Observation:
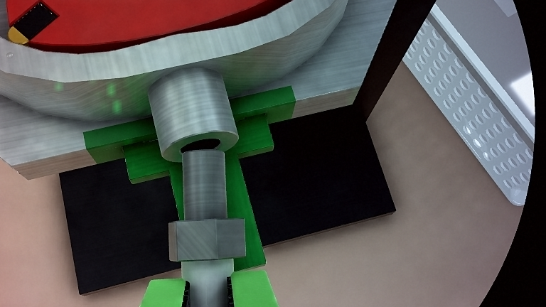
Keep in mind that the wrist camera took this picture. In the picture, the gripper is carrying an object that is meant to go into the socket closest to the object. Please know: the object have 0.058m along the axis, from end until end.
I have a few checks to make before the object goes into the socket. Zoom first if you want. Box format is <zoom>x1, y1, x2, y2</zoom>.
<zoom>80, 57, 330, 307</zoom>
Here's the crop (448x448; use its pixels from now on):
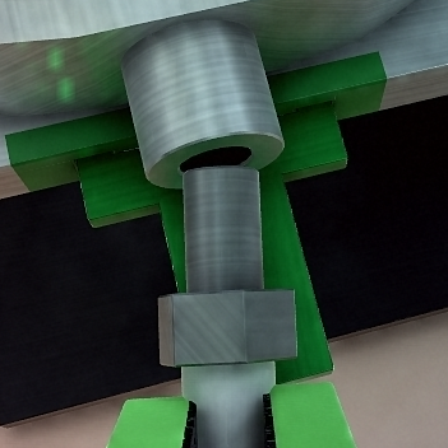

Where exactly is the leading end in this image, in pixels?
(220, 170)

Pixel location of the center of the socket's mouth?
(216, 161)

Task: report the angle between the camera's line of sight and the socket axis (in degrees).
72 degrees

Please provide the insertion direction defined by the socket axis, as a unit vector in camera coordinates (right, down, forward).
[-0.26, -0.93, 0.27]

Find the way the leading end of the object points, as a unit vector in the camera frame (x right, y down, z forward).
[-0.05, -0.99, 0.13]

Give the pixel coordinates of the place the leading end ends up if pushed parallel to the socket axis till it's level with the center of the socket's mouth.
(213, 140)

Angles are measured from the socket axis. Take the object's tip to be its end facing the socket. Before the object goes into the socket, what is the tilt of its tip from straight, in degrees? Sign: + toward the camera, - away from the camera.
+9°

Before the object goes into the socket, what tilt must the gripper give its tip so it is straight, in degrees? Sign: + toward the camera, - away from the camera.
-9°

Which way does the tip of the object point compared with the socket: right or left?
Right

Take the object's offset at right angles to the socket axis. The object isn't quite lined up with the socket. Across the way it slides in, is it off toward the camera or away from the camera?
toward

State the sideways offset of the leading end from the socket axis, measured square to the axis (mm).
9.0 mm
